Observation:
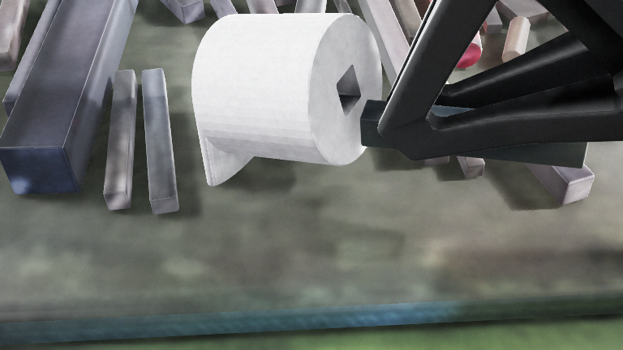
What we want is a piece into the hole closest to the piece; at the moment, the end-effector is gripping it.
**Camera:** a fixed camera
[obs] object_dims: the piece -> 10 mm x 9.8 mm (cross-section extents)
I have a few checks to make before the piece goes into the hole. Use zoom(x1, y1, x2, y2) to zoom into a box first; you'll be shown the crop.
zoom(270, 40, 470, 240)
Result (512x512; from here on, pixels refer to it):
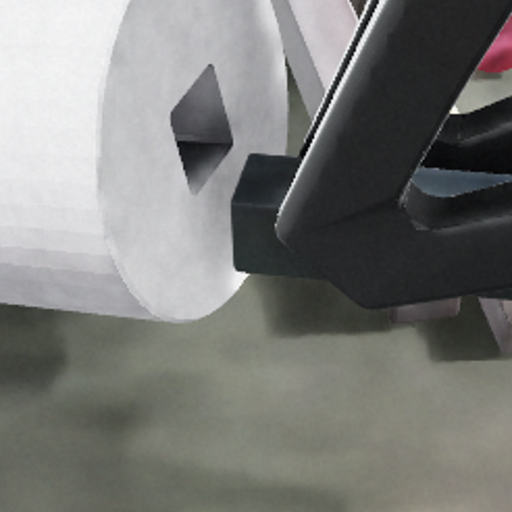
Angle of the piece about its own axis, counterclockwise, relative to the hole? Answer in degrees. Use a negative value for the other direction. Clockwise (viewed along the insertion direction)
-1
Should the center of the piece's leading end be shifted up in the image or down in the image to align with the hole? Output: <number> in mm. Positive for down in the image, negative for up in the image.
-8.7
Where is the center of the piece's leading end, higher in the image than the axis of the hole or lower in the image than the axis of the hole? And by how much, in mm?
lower, 8.7 mm
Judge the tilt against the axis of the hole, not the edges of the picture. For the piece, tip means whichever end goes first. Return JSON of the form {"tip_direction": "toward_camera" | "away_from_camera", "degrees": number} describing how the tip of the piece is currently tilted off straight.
{"tip_direction": "toward_camera", "degrees": 16}
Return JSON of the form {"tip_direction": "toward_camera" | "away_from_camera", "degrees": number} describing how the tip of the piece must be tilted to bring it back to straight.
{"tip_direction": "away_from_camera", "degrees": 16}
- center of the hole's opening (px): (202, 130)
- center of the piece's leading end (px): (239, 211)
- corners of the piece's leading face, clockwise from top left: (247, 149), (250, 221), (231, 274), (227, 201)
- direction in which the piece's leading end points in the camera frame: [-0.96, -0.11, 0.26]
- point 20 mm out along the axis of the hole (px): (368, 138)
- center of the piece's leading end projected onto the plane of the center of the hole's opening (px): (194, 208)
